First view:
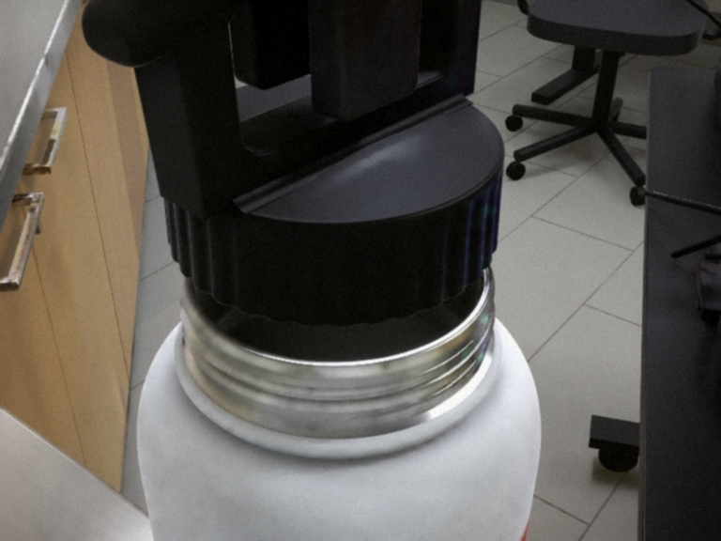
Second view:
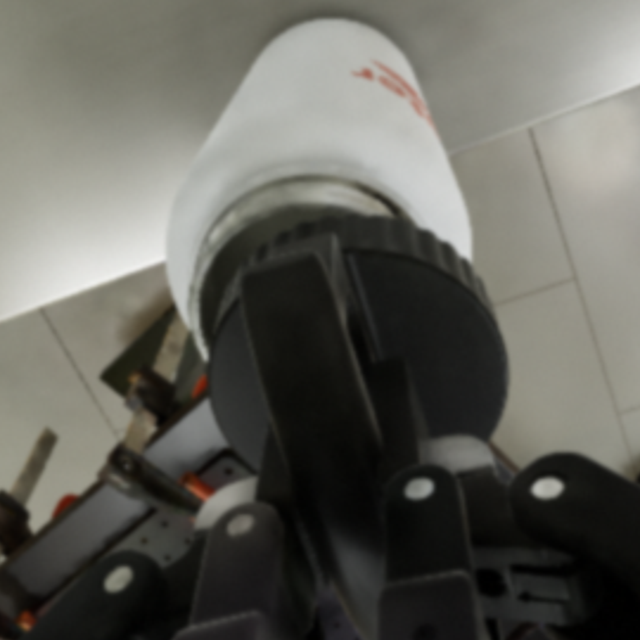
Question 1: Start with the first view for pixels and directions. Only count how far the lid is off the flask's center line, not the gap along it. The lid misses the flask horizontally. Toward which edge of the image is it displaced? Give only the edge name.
left
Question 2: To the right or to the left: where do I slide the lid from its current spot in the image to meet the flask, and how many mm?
To the right, 1 mm
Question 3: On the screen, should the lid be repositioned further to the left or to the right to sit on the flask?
It should be repositioned further to the right.
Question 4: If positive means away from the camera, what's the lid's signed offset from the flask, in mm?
+12 mm
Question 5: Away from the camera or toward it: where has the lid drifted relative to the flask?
Away from it
